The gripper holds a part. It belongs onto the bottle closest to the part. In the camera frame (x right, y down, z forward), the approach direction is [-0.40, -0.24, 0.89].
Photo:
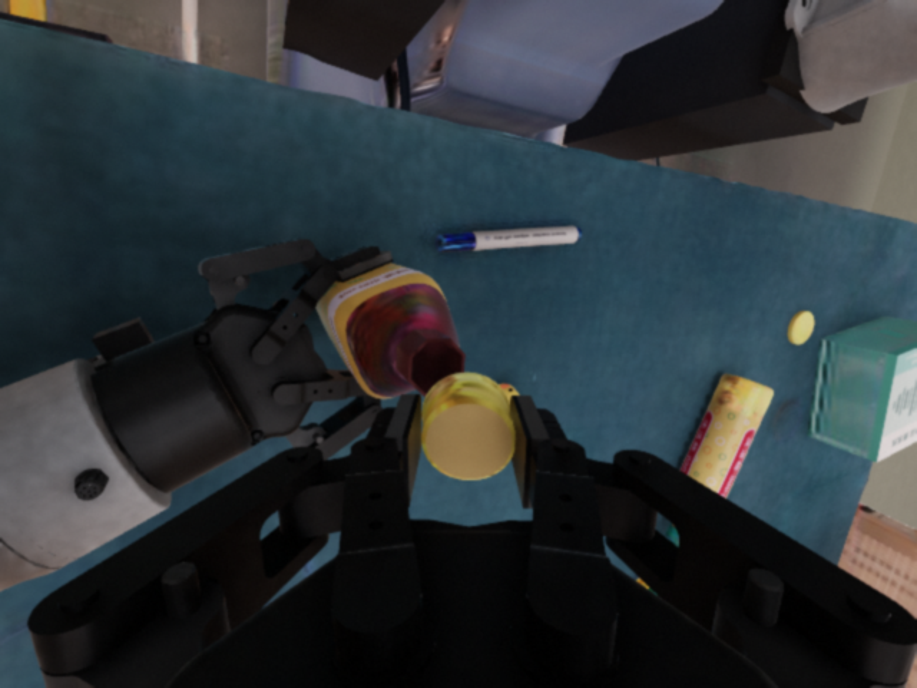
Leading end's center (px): (466, 412)
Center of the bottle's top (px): (437, 367)
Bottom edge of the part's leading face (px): (466, 451)
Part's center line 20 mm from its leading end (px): (467, 438)
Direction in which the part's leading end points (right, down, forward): [0.00, -0.28, 0.96]
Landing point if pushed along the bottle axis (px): (437, 386)
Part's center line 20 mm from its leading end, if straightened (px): (490, 435)

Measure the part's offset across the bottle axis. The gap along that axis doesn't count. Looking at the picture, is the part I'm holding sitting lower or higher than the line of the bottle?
lower
